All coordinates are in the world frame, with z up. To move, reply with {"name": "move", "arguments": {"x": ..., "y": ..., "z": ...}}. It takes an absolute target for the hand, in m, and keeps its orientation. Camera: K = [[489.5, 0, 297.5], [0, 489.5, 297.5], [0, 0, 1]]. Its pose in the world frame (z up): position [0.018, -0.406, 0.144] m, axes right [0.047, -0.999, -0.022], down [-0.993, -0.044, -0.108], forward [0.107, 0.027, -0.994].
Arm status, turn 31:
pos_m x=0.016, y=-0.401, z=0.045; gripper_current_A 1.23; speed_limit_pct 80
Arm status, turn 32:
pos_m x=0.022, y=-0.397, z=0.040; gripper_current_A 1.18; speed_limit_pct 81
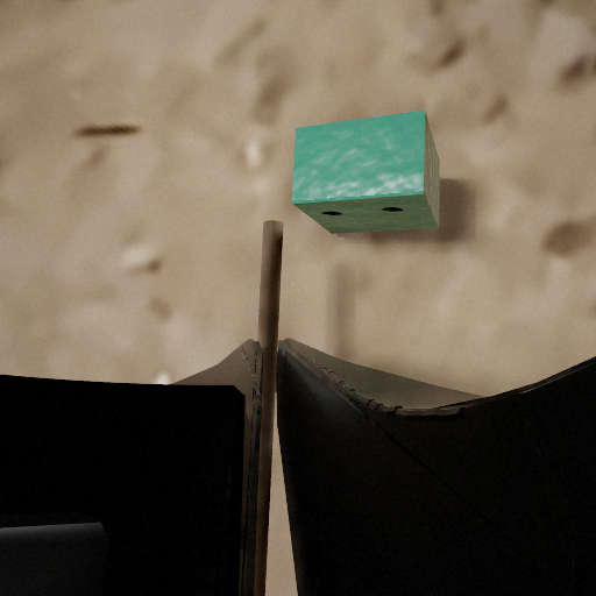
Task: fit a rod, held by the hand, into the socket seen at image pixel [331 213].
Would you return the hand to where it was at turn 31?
{"name": "move", "arguments": {"x": 0.016, "y": -0.401, "z": 0.045}}
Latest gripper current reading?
1.18 A
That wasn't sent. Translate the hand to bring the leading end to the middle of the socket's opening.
{"name": "move", "arguments": {"x": 0.028, "y": -0.411, "z": 0.030}}
